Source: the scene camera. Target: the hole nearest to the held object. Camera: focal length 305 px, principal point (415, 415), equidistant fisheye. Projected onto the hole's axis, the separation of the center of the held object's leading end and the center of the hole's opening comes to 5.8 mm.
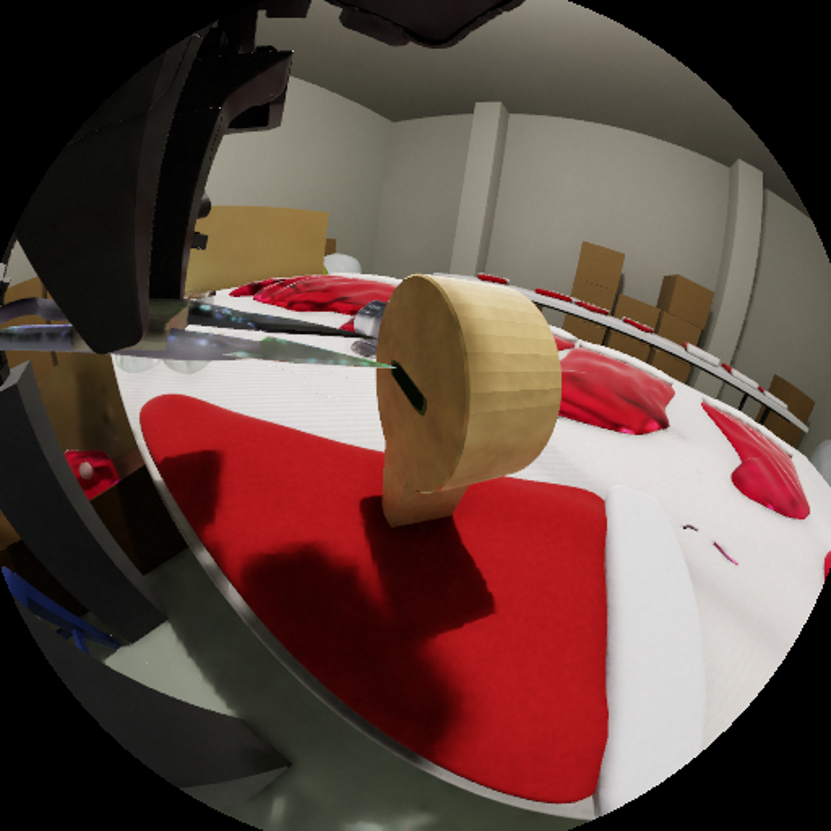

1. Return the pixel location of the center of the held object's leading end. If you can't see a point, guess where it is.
(390, 353)
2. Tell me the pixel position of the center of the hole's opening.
(406, 384)
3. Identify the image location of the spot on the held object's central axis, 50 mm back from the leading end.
(170, 325)
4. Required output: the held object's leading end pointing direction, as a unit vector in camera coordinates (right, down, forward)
[0.84, 0.06, 0.53]
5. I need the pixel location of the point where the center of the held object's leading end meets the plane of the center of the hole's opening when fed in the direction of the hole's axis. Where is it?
(412, 353)
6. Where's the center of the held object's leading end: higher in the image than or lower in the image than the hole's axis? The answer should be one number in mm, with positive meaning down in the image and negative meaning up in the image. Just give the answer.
-7.9
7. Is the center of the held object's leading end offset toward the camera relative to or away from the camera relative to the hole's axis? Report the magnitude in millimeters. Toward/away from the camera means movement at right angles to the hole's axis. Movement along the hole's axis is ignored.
toward, 4.9 mm
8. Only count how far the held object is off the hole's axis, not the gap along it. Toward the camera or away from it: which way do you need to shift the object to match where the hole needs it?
Away
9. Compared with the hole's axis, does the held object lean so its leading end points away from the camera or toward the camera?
away
